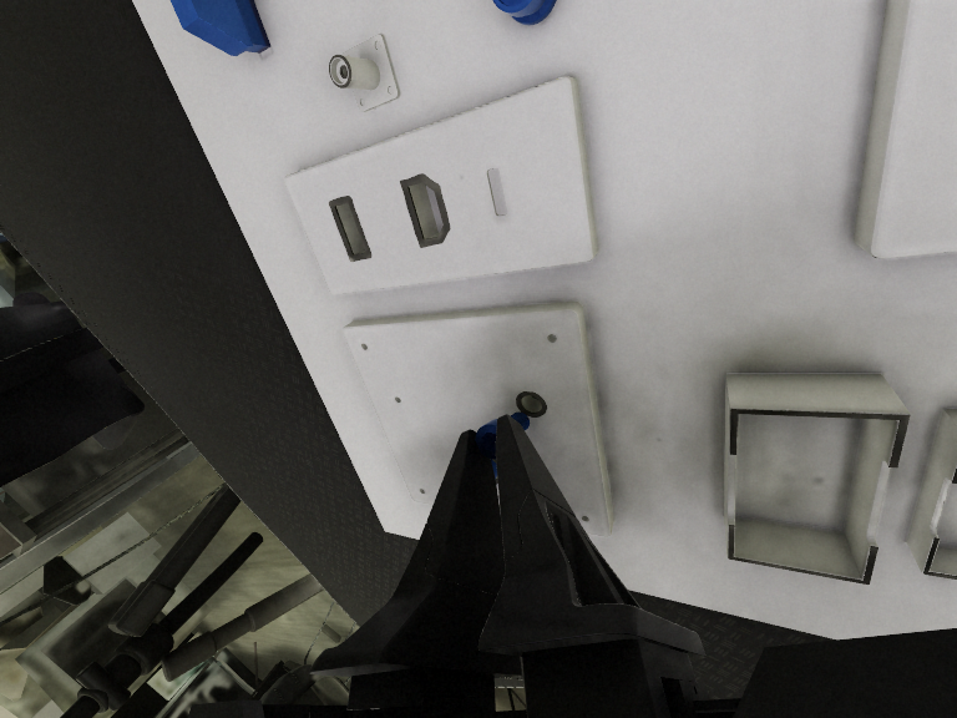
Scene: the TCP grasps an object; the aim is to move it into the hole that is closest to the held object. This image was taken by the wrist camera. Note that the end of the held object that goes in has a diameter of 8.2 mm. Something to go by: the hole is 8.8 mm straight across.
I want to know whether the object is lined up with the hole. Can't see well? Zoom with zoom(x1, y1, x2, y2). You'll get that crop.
zoom(480, 360, 610, 490)
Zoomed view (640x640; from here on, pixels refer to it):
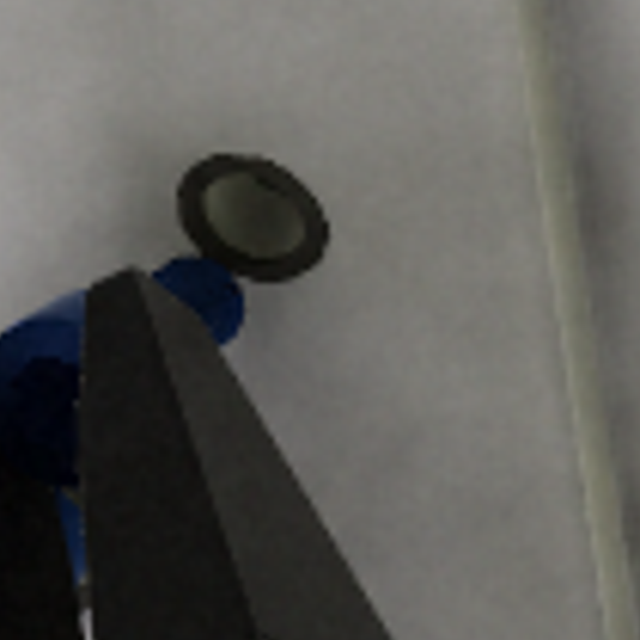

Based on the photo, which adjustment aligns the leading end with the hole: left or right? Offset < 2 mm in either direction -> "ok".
ok

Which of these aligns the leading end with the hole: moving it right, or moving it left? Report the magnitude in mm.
Right, 0.5 mm

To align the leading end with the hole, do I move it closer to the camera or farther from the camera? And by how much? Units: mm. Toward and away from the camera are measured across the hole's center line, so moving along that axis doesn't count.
Closer, 8.9 mm
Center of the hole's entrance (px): (251, 219)
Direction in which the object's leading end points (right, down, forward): [0.46, -0.13, 0.88]
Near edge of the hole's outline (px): (271, 182)
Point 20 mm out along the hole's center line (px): (168, 371)
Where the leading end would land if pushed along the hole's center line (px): (207, 287)
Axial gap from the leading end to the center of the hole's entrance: 2.0 mm
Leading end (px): (199, 301)
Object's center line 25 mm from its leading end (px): (72, 391)
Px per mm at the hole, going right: 12.3
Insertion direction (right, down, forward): [0.41, -0.48, 0.78]

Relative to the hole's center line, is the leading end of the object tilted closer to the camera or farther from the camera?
Farther
